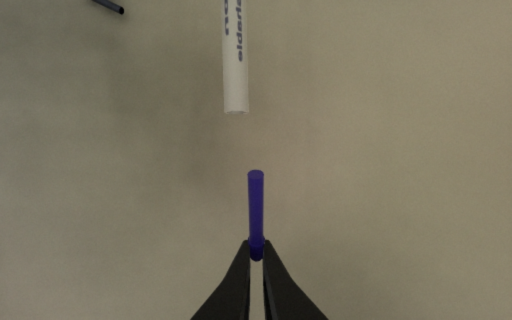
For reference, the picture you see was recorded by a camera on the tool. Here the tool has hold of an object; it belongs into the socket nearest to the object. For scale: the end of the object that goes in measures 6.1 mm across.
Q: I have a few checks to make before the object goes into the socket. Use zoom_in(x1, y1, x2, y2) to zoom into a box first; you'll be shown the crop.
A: zoom_in(180, 90, 390, 300)
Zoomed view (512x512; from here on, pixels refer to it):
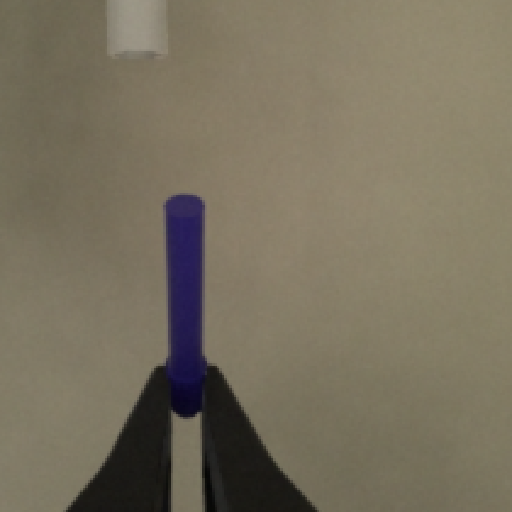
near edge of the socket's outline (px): (136, 51)
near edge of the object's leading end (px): (185, 217)
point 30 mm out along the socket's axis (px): (143, 267)
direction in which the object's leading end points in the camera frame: [-0.01, -0.85, -0.53]
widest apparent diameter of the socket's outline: 49 px
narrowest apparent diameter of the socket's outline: 8 px
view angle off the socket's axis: 81°

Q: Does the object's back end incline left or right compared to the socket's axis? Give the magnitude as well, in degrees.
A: right, 1°
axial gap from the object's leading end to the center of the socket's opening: 21.6 mm

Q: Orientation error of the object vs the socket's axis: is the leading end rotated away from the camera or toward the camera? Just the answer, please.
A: toward

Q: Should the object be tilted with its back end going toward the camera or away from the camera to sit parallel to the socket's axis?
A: toward
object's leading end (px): (184, 205)
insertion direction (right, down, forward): [-0.02, -1.00, -0.08]
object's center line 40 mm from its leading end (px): (186, 375)
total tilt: 28°
